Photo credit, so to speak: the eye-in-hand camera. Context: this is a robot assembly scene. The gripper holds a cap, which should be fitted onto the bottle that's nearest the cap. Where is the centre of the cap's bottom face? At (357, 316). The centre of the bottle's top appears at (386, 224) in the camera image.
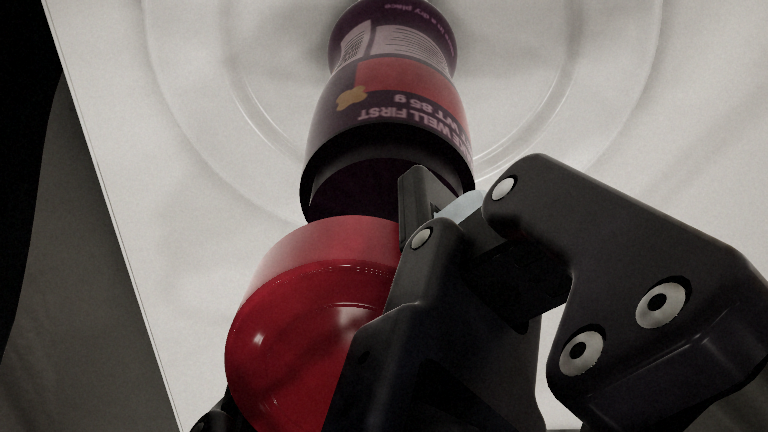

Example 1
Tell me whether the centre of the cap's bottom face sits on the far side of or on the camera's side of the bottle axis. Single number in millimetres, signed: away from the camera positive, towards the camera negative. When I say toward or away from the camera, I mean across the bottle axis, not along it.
-3
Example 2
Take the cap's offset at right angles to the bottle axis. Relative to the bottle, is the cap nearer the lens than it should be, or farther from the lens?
Nearer
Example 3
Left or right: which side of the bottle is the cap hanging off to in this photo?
left
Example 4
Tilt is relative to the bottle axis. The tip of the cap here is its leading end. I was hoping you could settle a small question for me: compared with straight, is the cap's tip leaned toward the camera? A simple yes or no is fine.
No
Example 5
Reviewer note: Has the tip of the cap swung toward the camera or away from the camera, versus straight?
The tip has swung 13.1° away from the camera.
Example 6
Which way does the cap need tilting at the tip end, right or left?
Left
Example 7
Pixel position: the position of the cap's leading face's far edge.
(352, 406)
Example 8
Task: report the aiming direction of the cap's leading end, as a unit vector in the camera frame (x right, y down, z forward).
[0.04, -0.41, 0.91]
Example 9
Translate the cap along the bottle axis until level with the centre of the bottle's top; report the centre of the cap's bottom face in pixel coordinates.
(365, 212)
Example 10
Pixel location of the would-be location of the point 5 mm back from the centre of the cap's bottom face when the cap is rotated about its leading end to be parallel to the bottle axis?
(356, 332)
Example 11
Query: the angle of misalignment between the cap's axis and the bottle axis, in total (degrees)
13.2
